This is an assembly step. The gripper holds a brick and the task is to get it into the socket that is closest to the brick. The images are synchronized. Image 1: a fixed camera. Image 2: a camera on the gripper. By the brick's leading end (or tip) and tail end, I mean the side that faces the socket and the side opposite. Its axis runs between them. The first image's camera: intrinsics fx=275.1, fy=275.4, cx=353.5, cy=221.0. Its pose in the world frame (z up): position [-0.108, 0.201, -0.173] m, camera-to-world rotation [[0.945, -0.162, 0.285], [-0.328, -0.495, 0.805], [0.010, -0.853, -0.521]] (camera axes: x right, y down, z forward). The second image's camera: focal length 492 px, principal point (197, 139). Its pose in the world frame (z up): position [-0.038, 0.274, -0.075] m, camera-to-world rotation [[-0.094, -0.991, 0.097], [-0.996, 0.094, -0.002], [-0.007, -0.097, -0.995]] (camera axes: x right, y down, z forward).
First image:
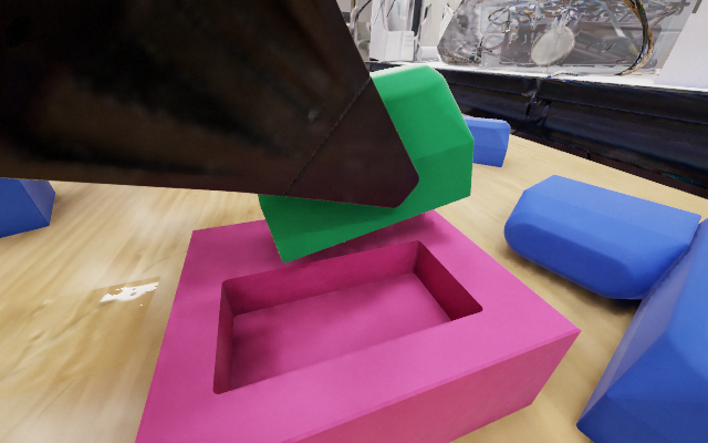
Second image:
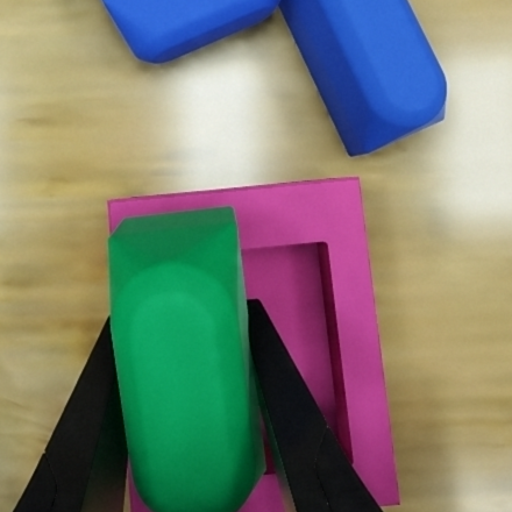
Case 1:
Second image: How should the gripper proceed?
Swing the brick's tail end 4° right and 10° to the near side, pivoting on its leading end. Shift the brick 24.2 mm right and 19.7 mm to the far side. Then guide it straight in.
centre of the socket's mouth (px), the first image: (346, 294)
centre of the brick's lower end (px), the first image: (365, 206)
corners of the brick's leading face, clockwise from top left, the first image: (271, 215), (420, 167), (472, 195), (283, 264)
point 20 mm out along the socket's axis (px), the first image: (346, 235)
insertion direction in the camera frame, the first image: [-0.01, 0.85, 0.52]
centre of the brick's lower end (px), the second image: (191, 322)
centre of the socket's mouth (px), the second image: (284, 356)
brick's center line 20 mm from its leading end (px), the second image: (187, 359)
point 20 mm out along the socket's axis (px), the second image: (297, 382)
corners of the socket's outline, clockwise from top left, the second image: (218, 251), (327, 240), (354, 466), (240, 477)
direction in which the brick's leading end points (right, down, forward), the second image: [0.03, -0.08, 1.00]
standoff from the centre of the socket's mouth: 11.8 mm
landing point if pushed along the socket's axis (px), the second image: (192, 311)
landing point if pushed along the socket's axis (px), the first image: (364, 233)
